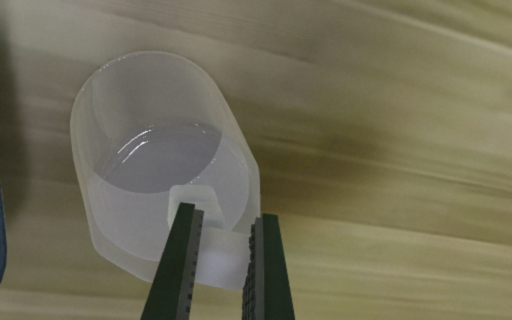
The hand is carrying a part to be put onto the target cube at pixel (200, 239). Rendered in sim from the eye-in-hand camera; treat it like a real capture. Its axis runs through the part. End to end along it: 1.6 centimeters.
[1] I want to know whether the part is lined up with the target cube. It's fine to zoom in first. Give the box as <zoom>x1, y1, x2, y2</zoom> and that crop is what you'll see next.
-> <zoom>160, 160, 300, 300</zoom>
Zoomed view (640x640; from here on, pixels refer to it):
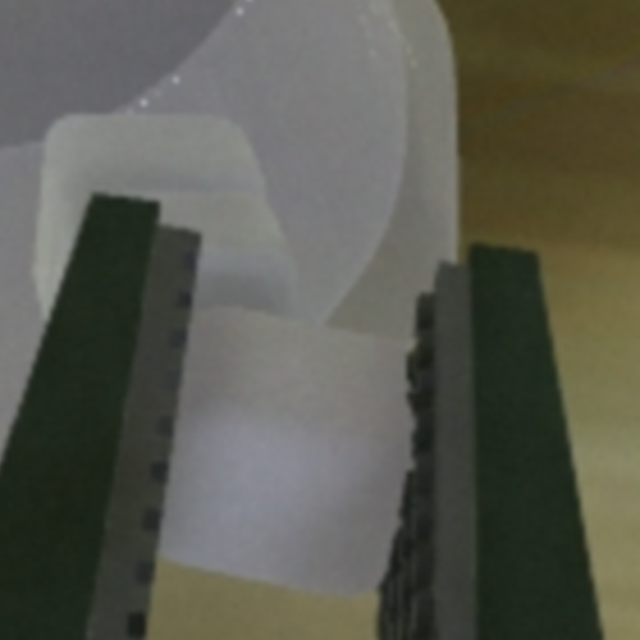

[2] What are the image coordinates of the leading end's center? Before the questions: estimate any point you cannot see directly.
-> (288, 385)

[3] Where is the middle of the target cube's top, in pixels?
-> (185, 362)

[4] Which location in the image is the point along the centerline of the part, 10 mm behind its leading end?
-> (283, 463)

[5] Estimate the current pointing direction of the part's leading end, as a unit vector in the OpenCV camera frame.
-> [-0.02, -0.38, 0.92]

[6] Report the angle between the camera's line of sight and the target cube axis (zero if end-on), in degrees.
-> 32

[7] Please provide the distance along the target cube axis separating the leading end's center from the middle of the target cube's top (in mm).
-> 5

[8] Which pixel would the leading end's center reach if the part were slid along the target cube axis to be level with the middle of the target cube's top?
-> (274, 352)

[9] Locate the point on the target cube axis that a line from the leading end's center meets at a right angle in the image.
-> (198, 396)

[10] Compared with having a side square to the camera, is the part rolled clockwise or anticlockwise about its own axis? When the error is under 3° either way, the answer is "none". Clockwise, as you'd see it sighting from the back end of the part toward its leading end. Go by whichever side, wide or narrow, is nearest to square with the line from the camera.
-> Clockwise

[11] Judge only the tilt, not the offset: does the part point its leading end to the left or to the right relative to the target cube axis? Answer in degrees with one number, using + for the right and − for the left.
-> 14

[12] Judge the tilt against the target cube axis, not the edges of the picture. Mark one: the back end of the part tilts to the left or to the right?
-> left

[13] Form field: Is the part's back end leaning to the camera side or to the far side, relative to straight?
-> The back end leans 5° to the camera side.

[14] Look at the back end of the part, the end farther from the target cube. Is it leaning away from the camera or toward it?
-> Toward it

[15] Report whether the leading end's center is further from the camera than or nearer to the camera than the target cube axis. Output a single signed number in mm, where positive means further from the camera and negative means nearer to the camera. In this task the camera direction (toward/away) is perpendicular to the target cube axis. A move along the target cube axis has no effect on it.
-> 2

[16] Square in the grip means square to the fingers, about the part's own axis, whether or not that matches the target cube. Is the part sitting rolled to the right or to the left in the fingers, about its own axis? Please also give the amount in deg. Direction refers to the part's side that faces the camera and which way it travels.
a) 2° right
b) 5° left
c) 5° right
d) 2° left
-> c

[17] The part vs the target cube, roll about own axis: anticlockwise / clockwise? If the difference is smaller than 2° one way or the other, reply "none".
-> Clockwise

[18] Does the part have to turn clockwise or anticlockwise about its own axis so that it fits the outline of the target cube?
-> Anticlockwise
